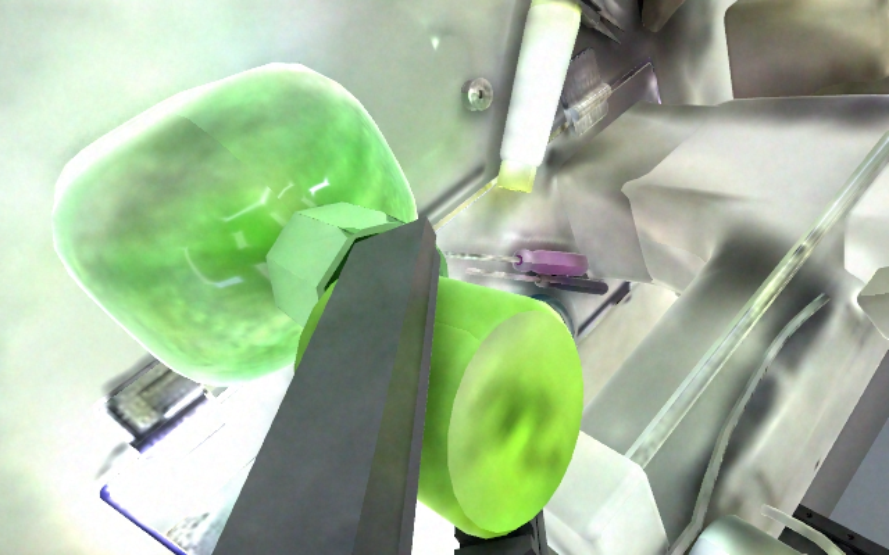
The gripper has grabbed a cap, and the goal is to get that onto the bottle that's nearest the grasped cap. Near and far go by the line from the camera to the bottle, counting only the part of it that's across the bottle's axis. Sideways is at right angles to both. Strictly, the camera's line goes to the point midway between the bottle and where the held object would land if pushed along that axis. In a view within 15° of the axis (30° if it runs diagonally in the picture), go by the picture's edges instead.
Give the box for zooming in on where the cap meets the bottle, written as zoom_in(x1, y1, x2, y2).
zoom_in(100, 75, 580, 555)
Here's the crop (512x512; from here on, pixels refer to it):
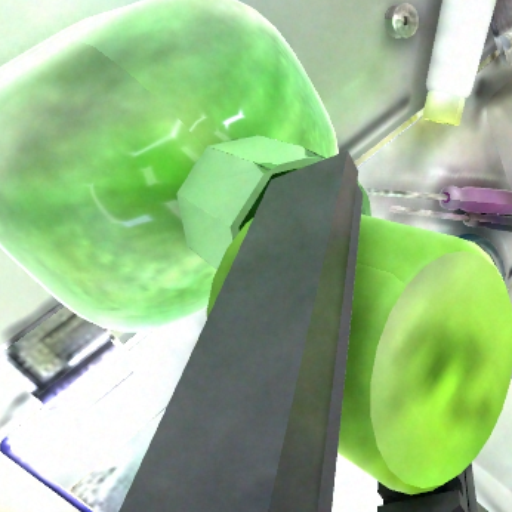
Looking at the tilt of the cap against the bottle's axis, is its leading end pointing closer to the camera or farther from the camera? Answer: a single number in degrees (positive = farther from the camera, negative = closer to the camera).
-2
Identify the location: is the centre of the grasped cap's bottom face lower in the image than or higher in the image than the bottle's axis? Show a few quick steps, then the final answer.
Leading end at (300, 301), bottle at (309, 235)
Gap along the axis ≈ 7.4 mm
Pushed straight on, it lands at (280, 287)
Its miss has a component of 59.3 px down in the image
Scale that way ≈ 5.5 px/mm
Offset = 59.3 / 5.5 = 10.8 mm
Answer: lower
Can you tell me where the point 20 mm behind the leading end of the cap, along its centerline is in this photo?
(384, 326)
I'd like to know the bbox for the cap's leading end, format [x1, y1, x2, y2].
[202, 193, 374, 410]
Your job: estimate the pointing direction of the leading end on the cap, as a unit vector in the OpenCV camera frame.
[-0.70, -0.07, 0.71]
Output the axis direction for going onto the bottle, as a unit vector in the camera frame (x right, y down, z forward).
[-0.58, -0.23, 0.78]
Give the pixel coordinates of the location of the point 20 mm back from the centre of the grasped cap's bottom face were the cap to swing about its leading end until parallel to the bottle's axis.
(367, 350)
